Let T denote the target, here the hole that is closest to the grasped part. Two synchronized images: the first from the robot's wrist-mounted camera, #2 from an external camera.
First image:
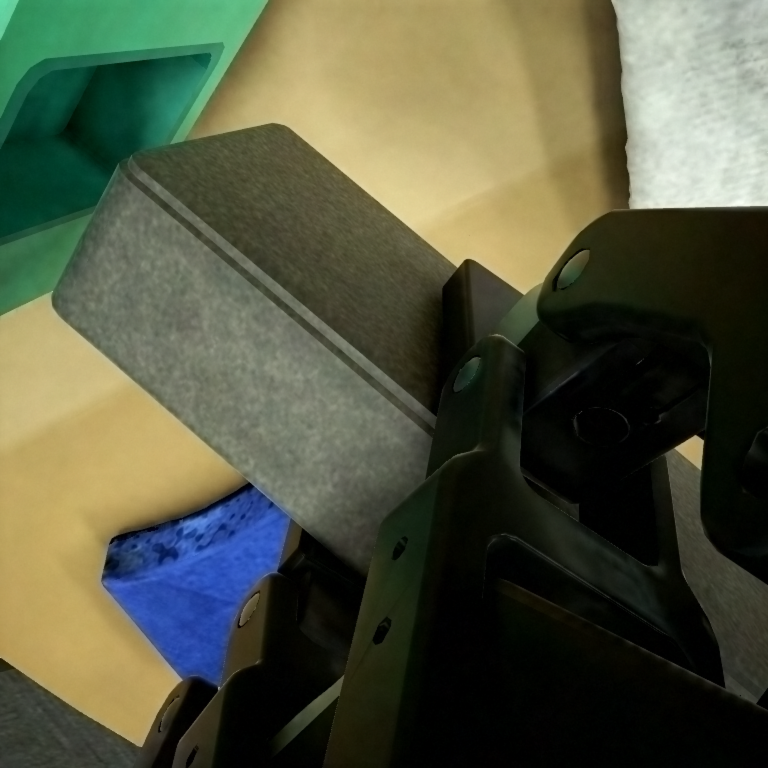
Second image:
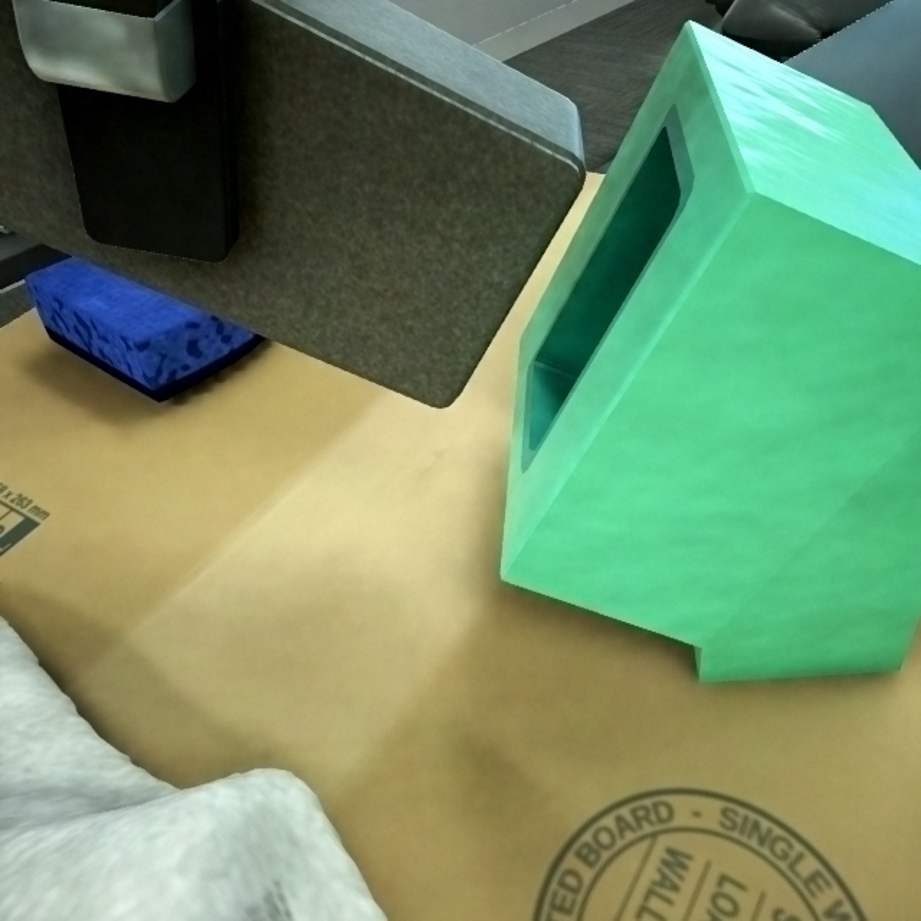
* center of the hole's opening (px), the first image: (97, 143)
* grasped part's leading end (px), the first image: (169, 201)
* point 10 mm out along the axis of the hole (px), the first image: (145, 182)
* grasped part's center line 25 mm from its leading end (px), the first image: (285, 297)
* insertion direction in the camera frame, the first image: [-0.77, -0.63, -0.05]
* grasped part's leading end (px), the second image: (516, 267)
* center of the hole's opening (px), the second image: (594, 297)
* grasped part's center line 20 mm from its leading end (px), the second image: (411, 218)
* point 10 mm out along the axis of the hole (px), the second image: (542, 276)
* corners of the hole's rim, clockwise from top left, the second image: (664, 121), (683, 203), (527, 462), (533, 360)
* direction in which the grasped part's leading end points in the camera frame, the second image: [0.90, 0.36, 0.23]
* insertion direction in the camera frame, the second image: [0.93, 0.33, 0.17]
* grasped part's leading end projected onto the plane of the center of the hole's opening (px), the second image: (593, 298)
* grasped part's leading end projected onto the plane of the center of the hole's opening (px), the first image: (98, 143)
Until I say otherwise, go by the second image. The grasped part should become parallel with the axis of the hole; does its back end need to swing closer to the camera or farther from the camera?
farther
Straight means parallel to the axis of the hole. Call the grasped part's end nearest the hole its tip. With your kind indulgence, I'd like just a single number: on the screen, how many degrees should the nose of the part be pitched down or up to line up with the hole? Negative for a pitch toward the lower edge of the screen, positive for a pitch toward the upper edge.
+3°
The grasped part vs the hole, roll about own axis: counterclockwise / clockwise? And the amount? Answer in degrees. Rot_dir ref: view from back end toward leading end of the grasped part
1° counterclockwise
